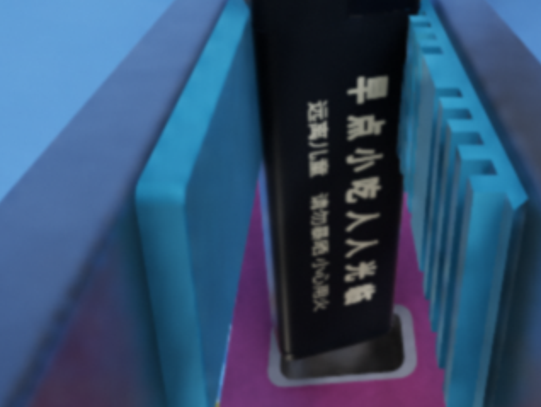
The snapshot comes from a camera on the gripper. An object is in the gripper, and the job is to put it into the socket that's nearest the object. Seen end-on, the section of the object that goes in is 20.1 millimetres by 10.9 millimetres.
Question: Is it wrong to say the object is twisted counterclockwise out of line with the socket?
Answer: No
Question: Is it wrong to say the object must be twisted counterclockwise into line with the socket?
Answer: Yes
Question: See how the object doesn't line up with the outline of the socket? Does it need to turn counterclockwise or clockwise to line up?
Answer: clockwise
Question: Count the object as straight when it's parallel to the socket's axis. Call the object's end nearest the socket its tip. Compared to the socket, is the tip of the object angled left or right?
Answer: Left.
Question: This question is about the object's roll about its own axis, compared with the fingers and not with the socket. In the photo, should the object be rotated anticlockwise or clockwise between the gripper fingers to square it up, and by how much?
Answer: It should be rotated 16.0° clockwise between the fingers.
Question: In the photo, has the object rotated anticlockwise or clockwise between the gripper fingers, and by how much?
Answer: It has rotated 16.0° anticlockwise between the fingers.
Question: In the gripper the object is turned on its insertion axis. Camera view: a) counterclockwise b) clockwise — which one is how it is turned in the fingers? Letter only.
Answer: a
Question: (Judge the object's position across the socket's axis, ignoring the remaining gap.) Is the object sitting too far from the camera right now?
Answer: Yes
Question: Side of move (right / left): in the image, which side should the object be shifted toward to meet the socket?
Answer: Right
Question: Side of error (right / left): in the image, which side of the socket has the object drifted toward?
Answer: Left
